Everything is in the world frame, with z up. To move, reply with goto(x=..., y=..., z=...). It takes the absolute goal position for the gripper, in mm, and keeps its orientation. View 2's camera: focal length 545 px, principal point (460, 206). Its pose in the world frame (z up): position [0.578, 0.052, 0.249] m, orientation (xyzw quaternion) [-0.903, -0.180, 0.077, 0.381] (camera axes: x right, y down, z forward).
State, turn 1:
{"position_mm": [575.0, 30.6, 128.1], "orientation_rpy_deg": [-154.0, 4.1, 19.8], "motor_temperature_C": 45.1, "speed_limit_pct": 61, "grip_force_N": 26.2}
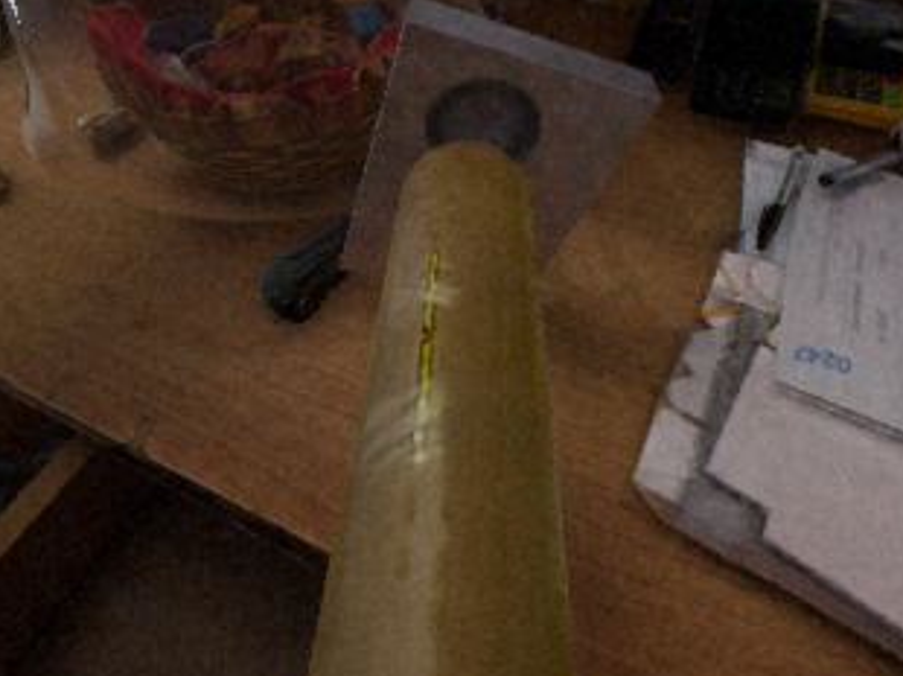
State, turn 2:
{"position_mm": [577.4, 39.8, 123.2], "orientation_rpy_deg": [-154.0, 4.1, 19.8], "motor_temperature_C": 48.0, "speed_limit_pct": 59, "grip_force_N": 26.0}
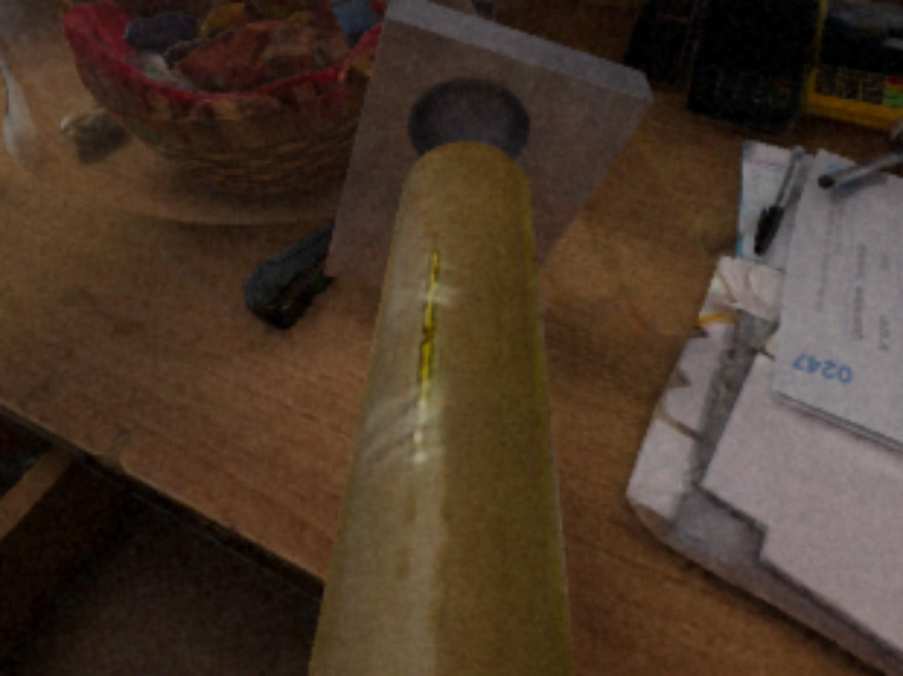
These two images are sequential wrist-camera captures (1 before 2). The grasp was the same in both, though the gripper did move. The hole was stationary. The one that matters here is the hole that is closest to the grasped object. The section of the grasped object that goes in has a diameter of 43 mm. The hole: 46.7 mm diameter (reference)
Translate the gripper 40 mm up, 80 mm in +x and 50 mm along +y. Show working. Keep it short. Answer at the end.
Now at [577.4, 39.8, 123.2]
Move by [80.0, 50.0, 40.0]
x: 577.4 + 80.0 = 657.4
y: 39.8 + 50.0 = 89.8
z: 123.2 + 40.0 = 163.2
Final answer: goto(x=657.4, y=89.8, z=163.2)
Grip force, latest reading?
26.0 N
